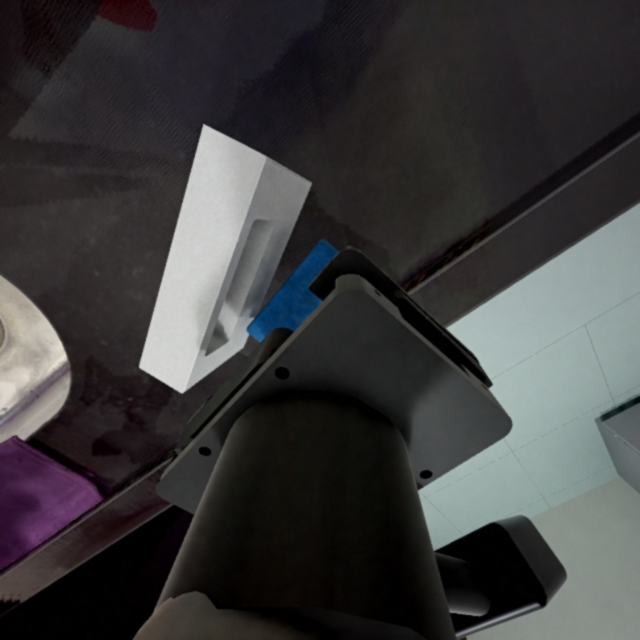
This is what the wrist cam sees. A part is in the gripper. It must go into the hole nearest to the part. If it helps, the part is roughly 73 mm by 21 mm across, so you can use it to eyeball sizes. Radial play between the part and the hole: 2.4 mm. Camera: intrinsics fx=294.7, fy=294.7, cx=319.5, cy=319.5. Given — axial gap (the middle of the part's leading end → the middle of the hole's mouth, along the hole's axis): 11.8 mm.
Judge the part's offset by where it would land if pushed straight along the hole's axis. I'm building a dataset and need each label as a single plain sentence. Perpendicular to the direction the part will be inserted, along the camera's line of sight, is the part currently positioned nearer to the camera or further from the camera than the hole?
It is positioned further from the camera.

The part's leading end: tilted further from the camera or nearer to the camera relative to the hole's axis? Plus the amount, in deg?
15° nearer

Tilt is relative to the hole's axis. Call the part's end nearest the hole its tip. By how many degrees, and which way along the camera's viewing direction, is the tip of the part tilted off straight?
15° toward the camera
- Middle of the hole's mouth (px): x=239, y=290
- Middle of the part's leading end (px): x=282, y=284
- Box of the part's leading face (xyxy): [243, 237, 322, 330]
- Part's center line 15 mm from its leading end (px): x=301, y=300
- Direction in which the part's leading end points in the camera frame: [-0.75, -0.63, -0.17]
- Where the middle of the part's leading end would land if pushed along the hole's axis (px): x=266, y=275
